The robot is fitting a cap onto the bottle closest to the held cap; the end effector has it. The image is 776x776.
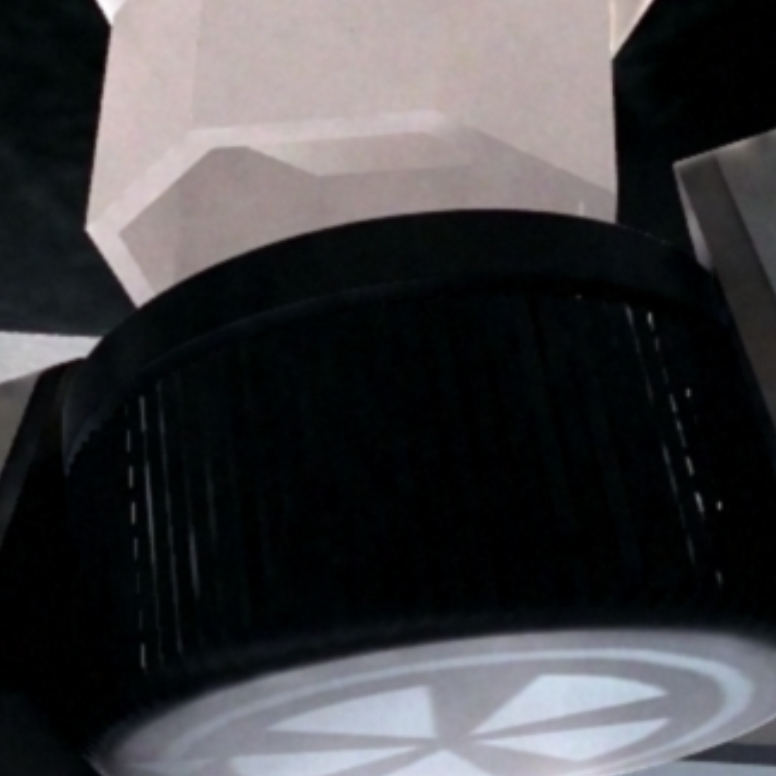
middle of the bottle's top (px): (355, 267)
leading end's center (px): (394, 407)
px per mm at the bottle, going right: 20.8
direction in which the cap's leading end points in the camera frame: [-0.09, -0.89, 0.46]
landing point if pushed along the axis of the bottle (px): (397, 292)
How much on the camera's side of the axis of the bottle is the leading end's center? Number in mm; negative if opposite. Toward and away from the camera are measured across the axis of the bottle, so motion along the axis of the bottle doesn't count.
-2.4
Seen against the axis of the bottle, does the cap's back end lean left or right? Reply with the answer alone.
right
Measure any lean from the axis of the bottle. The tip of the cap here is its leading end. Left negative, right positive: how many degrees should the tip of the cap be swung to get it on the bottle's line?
10°
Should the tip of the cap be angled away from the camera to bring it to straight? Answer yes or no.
no
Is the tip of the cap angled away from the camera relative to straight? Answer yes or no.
yes
